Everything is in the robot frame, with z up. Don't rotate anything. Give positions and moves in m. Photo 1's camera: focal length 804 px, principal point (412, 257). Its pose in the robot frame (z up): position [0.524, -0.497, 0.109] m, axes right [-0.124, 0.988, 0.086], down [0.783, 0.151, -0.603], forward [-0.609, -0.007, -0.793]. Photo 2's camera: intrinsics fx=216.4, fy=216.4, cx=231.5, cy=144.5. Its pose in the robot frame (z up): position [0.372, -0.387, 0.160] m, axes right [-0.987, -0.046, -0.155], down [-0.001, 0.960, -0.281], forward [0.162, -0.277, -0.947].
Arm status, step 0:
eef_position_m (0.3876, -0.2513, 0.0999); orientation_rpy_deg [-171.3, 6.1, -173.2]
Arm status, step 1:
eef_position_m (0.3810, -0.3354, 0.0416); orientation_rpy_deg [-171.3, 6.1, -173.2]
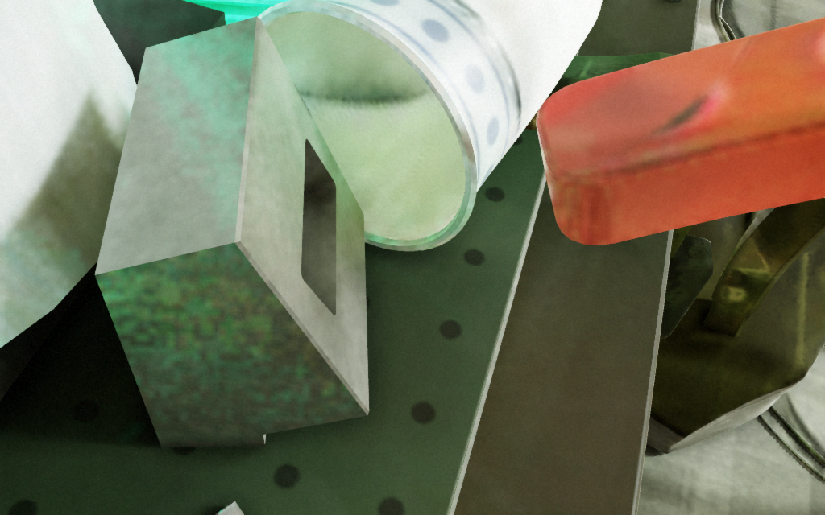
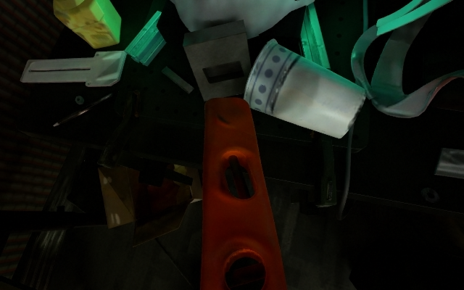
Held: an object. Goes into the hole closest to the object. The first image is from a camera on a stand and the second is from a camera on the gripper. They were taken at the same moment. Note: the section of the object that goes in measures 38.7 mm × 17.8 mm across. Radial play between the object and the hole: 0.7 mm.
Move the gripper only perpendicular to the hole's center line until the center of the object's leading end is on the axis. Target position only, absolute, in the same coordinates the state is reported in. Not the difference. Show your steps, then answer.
Now at (0.3810, -0.3354, 0.0416)
Move by (0.0007, 0.0001, 0.0002)
x: 0.3810 + 0.0007 = 0.3817
y: -0.3354 + 0.0001 = -0.3353
z: 0.0416 + 0.0002 = 0.0418
Answer: (0.3817, -0.3353, 0.0418)
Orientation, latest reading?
[-171.3, 6.1, -173.2]
